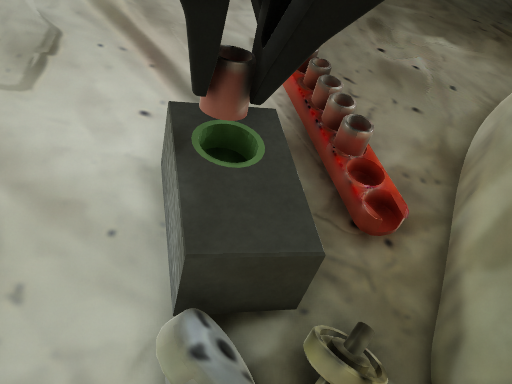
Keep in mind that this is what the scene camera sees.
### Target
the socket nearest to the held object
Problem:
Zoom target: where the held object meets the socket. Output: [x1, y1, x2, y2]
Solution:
[120, 10, 300, 190]
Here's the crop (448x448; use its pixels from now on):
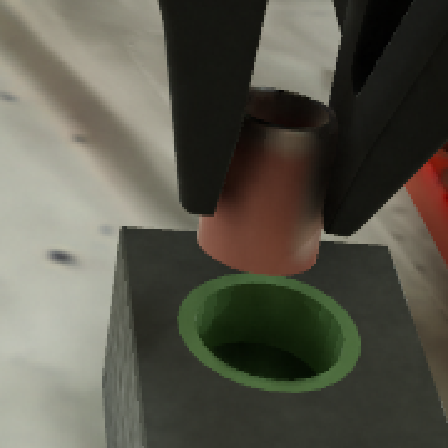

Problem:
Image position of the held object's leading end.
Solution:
[257, 246]

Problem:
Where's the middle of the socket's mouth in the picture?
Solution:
[270, 329]

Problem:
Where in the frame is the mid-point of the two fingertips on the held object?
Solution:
[266, 189]

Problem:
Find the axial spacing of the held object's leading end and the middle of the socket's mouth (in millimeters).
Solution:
10

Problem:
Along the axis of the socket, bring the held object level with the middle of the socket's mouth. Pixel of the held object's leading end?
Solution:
[242, 314]

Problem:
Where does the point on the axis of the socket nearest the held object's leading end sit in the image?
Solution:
[287, 262]

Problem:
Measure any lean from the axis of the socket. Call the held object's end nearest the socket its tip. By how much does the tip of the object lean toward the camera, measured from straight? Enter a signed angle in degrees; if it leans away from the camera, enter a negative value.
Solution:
10°

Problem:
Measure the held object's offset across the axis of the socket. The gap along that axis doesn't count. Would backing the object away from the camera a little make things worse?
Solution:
Yes

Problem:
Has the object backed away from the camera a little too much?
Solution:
Yes
